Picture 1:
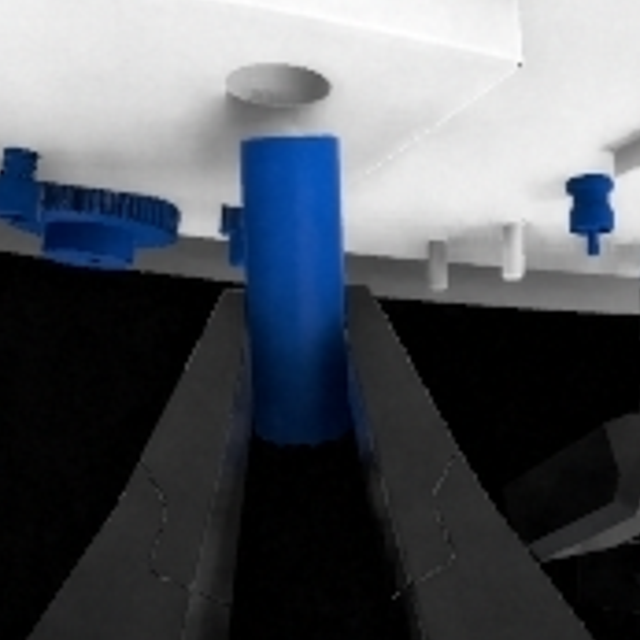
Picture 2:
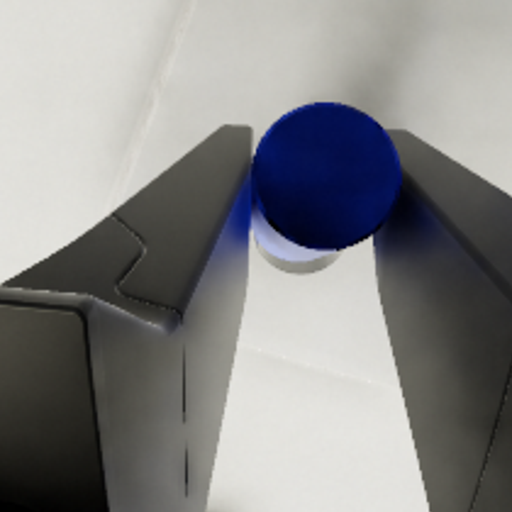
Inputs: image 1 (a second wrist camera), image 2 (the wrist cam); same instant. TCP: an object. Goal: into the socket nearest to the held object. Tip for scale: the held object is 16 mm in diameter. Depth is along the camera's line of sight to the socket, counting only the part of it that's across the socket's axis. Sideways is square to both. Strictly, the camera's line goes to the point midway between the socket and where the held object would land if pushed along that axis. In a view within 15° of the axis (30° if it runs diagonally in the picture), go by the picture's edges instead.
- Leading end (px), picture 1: (288, 137)
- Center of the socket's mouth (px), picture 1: (277, 86)
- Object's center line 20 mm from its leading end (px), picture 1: (294, 261)
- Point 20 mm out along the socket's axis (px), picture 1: (270, 209)
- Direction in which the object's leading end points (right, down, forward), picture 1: [-0.04, -1.00, 0.00]
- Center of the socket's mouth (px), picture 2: (303, 227)
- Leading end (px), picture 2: (298, 212)
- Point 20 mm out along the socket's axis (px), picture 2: (322, 260)
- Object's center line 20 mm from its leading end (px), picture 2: (307, 201)
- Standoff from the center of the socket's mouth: 6.9 mm
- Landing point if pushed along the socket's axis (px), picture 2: (292, 203)
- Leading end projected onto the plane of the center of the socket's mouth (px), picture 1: (291, 97)

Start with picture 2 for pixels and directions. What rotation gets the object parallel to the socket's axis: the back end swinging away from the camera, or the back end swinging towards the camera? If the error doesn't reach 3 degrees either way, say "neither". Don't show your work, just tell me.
Away

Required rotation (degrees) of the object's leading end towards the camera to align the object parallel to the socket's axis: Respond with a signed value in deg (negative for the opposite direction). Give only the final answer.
+18

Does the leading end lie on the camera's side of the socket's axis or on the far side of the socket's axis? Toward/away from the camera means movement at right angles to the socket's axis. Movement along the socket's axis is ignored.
Camera's side

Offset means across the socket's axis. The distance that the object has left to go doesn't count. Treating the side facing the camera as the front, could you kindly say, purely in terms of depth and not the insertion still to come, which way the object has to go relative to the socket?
Toward the back
